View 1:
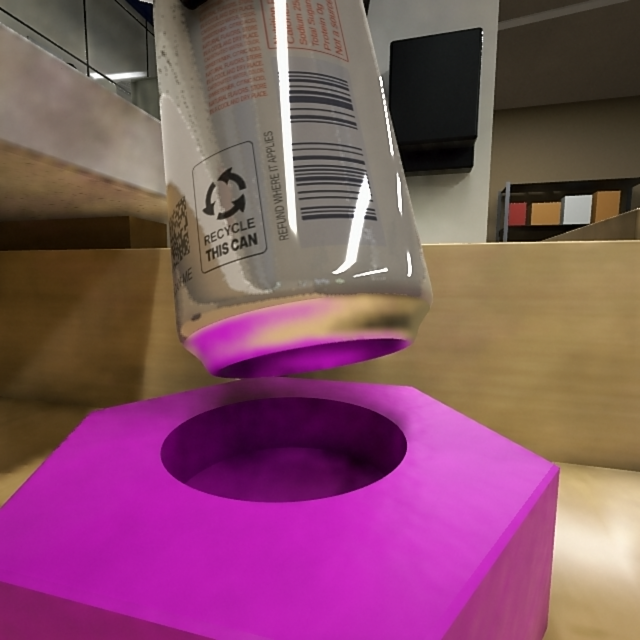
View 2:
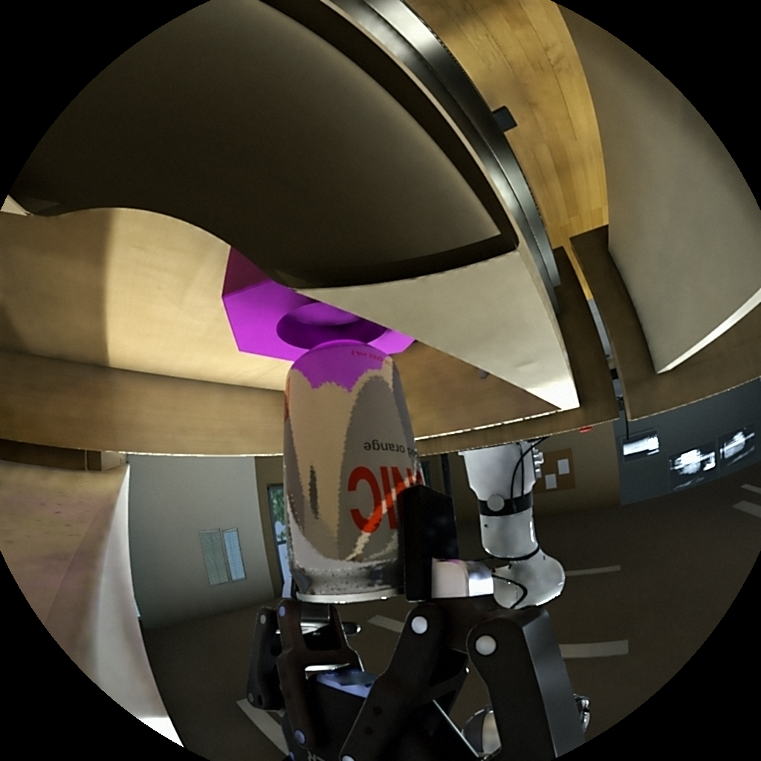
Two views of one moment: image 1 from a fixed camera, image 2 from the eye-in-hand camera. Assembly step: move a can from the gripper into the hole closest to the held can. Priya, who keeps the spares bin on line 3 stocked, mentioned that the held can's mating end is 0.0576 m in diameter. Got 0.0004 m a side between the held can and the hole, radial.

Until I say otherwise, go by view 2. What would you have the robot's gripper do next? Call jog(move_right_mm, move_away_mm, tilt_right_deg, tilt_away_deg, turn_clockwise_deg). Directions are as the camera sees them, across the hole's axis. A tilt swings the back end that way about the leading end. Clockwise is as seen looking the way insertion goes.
jog(-3.3, -8.2, 0, 22, 0)
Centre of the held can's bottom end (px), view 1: (314, 361)
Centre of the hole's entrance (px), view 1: (287, 433)
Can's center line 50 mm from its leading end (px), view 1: (283, 171)
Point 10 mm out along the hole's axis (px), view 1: (287, 394)
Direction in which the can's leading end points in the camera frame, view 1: [0.16, 0.96, -0.23]
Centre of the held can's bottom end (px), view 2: (341, 370)
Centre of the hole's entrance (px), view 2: (332, 330)
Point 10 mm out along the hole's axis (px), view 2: (333, 347)
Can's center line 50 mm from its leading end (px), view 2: (350, 460)
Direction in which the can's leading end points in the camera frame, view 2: [-0.15, -0.80, 0.58]
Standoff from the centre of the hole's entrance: 19.6 mm
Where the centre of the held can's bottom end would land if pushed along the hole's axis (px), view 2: (339, 335)
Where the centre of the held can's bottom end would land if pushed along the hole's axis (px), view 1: (313, 443)

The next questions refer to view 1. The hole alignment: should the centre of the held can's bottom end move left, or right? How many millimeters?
Left, 6.4 mm

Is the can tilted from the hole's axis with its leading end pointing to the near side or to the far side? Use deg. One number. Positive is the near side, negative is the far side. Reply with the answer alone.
20

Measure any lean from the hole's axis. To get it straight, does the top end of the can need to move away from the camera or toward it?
Toward
